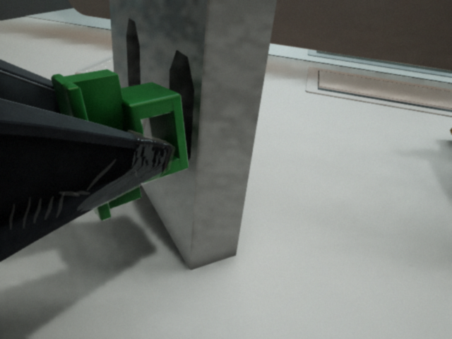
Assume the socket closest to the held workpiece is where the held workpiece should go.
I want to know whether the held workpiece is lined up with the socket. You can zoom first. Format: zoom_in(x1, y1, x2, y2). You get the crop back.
zoom_in(40, 0, 310, 270)
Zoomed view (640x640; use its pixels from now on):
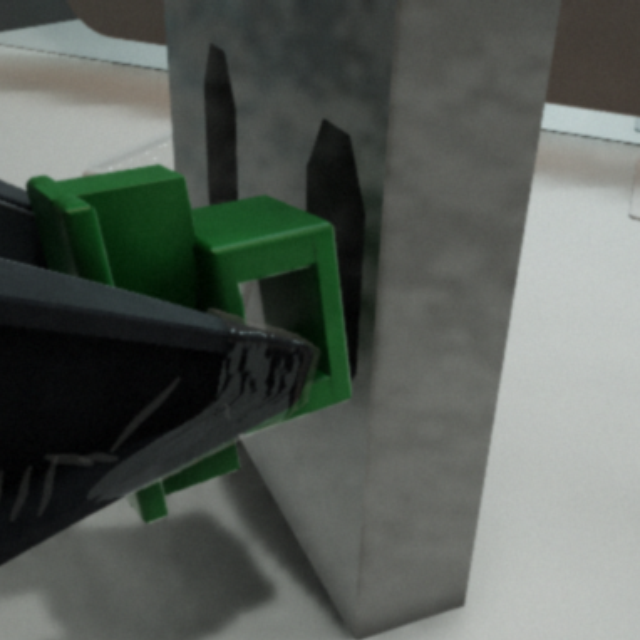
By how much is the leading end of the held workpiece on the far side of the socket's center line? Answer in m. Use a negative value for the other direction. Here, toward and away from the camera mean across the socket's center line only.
-0.0071
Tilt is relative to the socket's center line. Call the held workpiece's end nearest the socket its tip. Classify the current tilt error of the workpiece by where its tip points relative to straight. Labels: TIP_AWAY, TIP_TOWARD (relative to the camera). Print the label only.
TIP_AWAY
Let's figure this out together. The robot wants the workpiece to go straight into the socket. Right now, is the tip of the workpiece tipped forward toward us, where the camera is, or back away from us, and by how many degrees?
Back away from us, 4 degrees.
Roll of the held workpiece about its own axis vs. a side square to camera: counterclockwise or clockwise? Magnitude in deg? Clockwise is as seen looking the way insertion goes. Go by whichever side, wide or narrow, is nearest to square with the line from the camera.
Clockwise, 22°
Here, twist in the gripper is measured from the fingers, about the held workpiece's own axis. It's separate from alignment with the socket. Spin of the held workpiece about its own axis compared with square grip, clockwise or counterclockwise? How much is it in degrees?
Counterclockwise, 8°
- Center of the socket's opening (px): x=331, y=269
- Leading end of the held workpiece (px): x=312, y=295
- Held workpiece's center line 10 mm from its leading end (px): x=251, y=311
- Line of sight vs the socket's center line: 69°
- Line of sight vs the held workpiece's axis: 67°
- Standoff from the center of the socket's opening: 0.0063 m
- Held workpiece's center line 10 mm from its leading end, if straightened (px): x=248, y=303
